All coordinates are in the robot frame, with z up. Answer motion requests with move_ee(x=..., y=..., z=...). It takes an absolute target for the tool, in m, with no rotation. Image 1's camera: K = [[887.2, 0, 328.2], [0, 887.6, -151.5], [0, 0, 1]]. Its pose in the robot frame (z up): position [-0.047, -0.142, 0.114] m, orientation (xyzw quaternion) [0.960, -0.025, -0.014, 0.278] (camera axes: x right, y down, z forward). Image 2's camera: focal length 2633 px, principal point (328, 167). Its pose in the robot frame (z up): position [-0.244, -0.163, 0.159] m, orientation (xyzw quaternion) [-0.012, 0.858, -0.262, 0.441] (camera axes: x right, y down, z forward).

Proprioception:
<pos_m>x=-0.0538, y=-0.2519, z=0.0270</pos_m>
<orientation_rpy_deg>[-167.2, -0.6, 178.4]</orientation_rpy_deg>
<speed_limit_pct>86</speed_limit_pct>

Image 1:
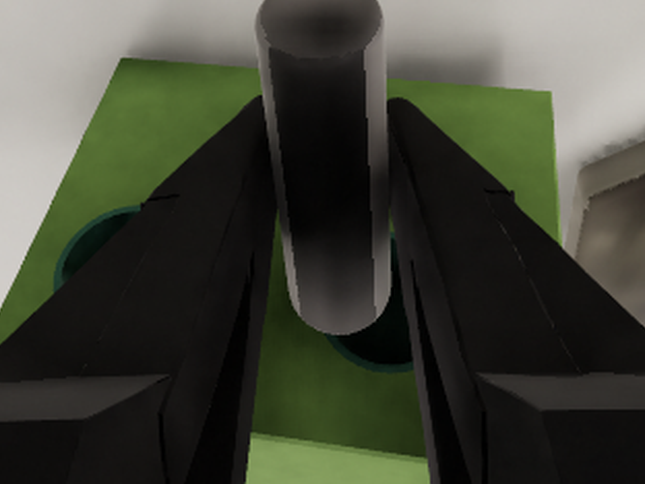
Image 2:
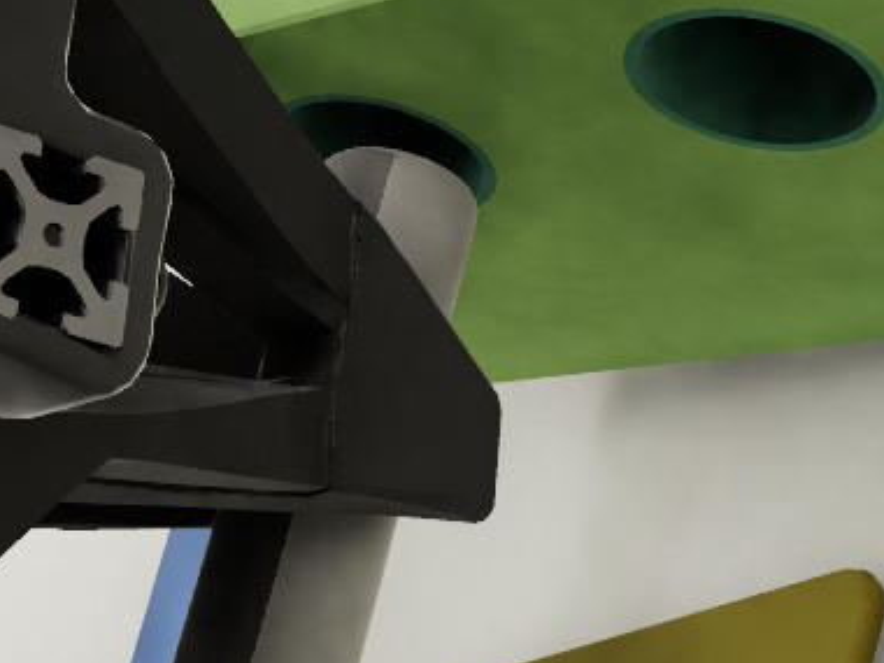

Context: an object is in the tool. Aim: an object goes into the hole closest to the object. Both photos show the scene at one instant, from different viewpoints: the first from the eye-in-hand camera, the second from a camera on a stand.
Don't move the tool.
move_ee(x=-0.0538, y=-0.2519, z=0.0270)
